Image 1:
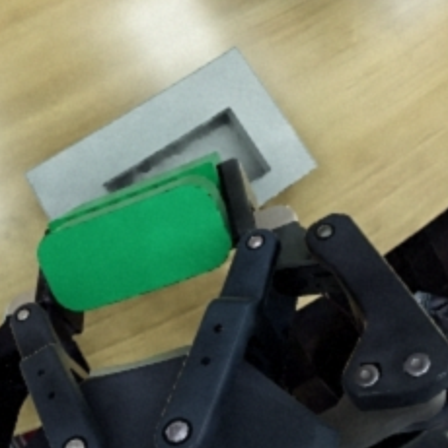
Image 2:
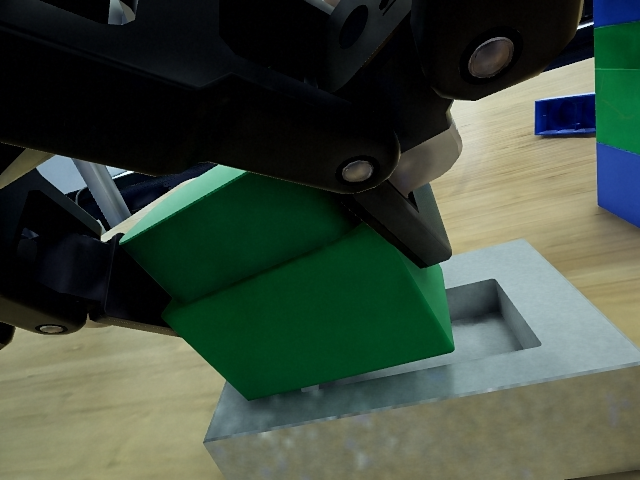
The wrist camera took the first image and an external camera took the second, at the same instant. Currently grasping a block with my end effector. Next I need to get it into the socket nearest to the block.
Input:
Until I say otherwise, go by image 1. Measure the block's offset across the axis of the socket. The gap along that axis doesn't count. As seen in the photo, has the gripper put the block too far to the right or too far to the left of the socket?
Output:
It has put it too far to the left.
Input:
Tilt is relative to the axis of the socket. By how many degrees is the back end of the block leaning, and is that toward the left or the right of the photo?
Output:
8.9°, toward the left.
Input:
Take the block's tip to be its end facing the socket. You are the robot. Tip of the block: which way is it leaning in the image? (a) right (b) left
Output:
a
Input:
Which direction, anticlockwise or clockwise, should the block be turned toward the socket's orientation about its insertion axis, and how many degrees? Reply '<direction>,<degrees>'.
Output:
anticlockwise,9.8
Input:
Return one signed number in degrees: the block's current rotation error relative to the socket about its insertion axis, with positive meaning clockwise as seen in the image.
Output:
9.8
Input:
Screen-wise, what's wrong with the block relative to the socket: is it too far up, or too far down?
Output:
It's too far down on the screen.
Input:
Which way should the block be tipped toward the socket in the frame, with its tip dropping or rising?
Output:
dropping
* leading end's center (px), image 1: (160, 213)
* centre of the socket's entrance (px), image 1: (187, 178)
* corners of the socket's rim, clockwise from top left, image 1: (101, 184), (229, 106), (272, 170), (142, 252)
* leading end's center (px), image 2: (344, 335)
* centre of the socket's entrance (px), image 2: (405, 330)
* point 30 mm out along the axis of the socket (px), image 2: (382, 247)
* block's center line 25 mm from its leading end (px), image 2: (297, 275)
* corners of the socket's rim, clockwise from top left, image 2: (310, 320), (494, 277), (543, 345), (300, 392)
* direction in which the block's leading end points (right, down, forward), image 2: [0.52, 0.75, 0.41]
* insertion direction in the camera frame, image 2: [0.30, 0.87, 0.38]
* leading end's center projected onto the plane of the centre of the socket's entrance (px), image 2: (351, 357)
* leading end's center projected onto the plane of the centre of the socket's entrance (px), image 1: (160, 213)
